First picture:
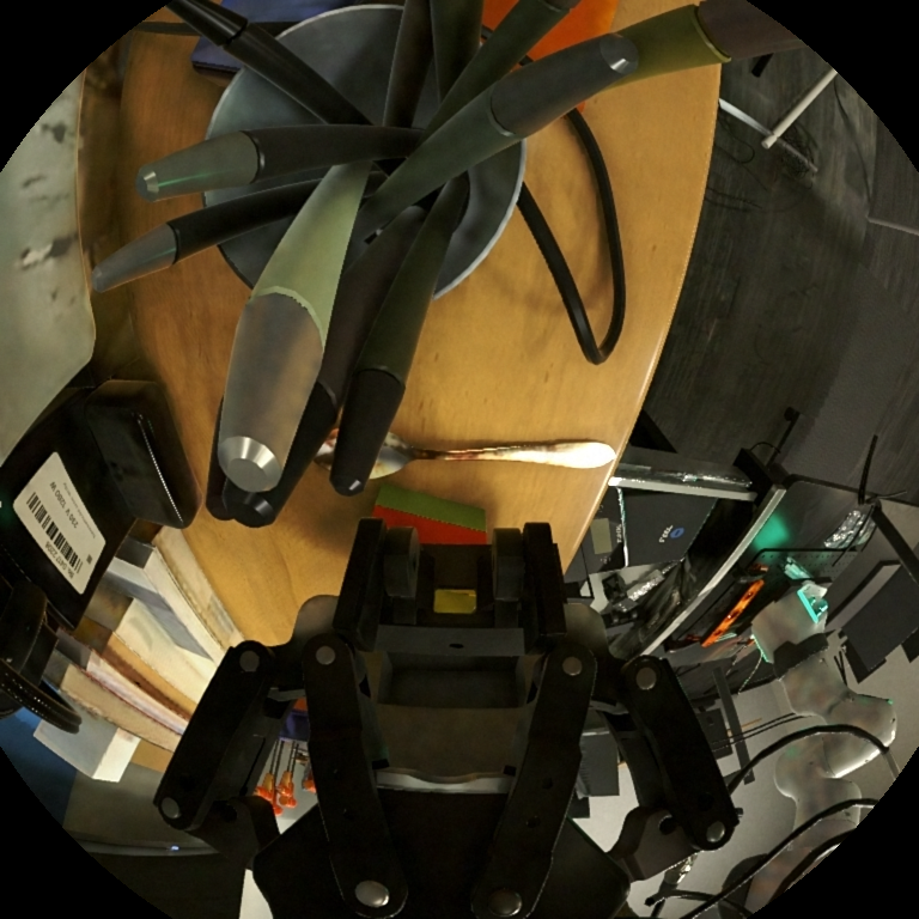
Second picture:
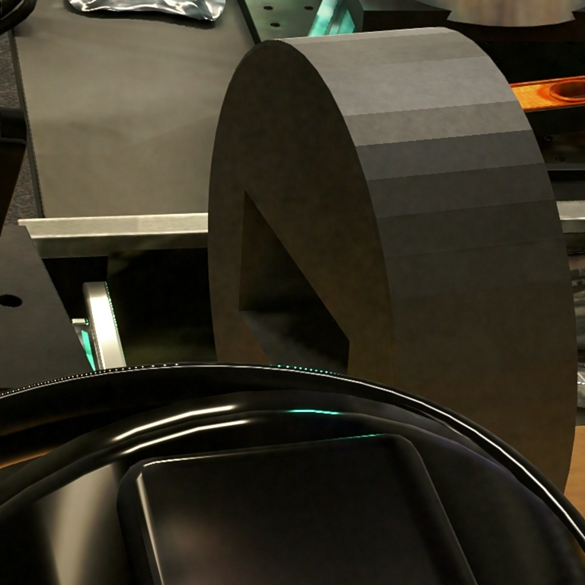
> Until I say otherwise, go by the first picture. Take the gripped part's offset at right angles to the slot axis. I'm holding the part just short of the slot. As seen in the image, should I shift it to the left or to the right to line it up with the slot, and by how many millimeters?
To the left, 3 mm

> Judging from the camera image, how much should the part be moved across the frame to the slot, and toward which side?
3 mm toward the left

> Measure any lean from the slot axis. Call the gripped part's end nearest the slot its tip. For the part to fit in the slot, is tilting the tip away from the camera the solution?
No

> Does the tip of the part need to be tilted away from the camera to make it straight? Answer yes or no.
no

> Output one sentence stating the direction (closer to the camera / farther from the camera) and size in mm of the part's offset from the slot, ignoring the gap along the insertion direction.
The part is 5 mm farther from the camera.

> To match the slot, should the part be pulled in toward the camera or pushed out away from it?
Pulled in
